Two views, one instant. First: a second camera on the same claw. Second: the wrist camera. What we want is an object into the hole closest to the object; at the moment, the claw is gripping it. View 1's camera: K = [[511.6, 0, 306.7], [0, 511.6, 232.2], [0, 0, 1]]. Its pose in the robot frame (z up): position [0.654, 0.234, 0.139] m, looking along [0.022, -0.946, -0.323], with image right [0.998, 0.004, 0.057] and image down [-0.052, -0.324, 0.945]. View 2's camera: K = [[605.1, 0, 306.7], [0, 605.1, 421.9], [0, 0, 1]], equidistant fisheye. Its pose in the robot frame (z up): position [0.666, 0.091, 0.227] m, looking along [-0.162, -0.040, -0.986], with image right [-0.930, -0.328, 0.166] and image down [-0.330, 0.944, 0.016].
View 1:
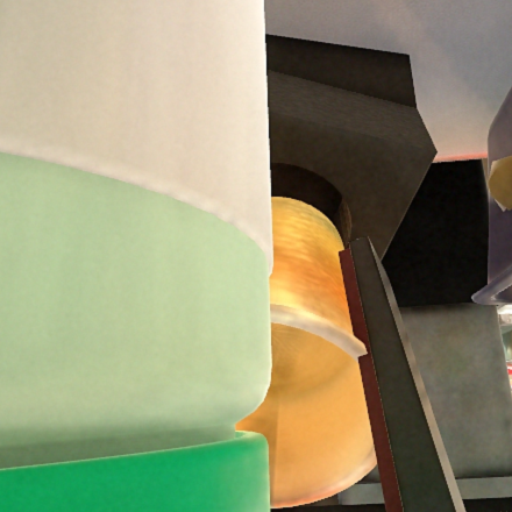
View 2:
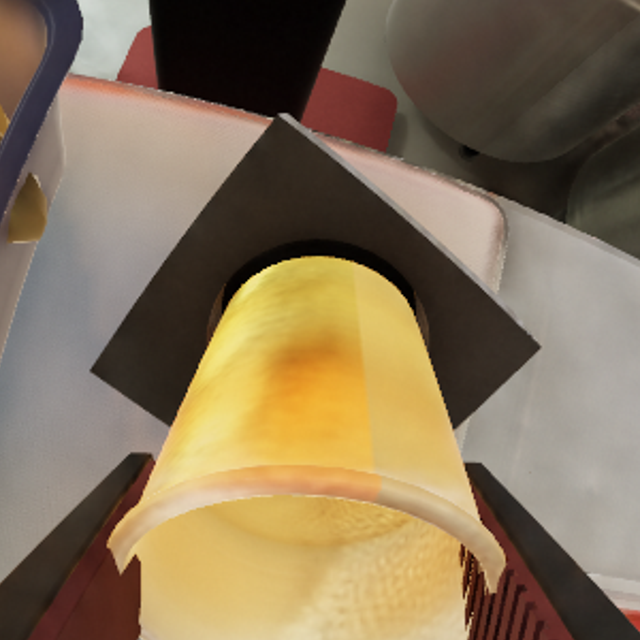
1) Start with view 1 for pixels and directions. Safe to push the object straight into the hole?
Not yet. Tilt the object's rear end 4 degrees right and 12 degrees away from the camera, pivoting on its leading end. Move the object 0.0048 m towards the camera. Then slide it straight in.
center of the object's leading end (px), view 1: (277, 255)
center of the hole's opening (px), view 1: (271, 231)
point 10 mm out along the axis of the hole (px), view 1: (271, 250)
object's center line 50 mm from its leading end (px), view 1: (264, 356)
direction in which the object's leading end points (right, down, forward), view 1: [0.01, -0.47, 0.88]
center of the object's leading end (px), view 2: (319, 341)
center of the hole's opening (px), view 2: (317, 349)
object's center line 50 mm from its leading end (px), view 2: (310, 508)
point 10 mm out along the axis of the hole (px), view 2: (317, 366)
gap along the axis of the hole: 0.0073 m
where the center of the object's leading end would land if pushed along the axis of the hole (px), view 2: (319, 329)
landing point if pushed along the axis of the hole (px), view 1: (276, 241)

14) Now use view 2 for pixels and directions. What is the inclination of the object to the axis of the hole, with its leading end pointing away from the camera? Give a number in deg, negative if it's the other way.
-12

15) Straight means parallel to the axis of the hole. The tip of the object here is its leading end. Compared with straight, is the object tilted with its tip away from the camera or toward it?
It's tilted with its tip toward the camera.
